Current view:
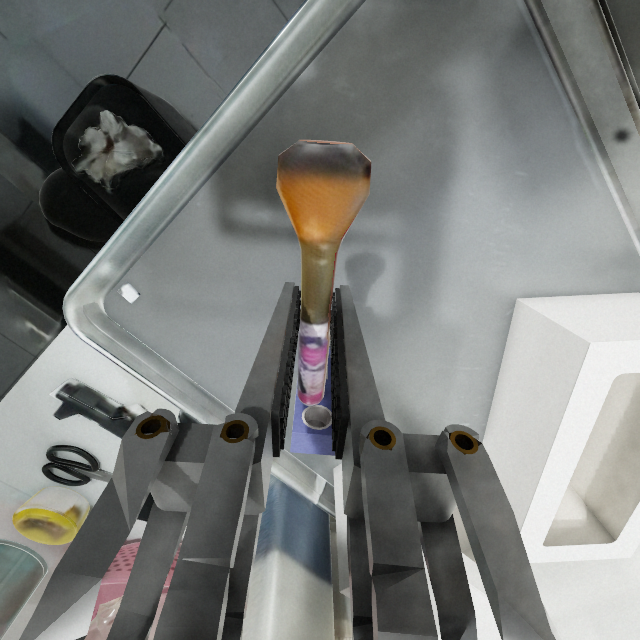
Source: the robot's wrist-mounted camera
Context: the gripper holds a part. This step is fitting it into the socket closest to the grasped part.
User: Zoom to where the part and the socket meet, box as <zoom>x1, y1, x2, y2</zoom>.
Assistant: <zoom>240, 320, 360, 440</zoom>
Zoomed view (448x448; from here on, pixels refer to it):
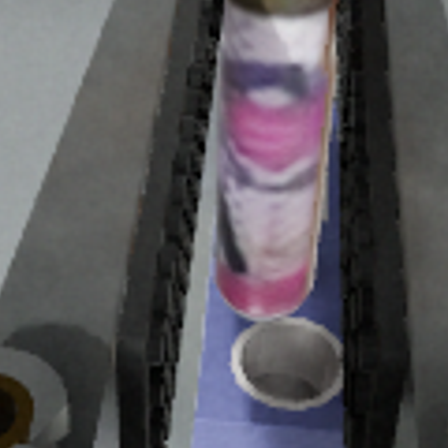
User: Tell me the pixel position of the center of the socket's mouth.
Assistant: [290, 361]
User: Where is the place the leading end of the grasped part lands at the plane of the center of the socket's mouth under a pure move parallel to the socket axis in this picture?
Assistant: [250, 370]
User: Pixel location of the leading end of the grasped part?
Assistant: [263, 292]
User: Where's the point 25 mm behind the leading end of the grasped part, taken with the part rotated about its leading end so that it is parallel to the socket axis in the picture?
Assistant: [278, 201]
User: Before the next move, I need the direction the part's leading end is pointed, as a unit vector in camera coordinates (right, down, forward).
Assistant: [-0.06, 0.73, 0.68]
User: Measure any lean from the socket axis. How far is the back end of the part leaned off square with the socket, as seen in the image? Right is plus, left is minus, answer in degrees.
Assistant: -3°
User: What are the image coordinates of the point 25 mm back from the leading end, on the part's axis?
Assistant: [268, 202]
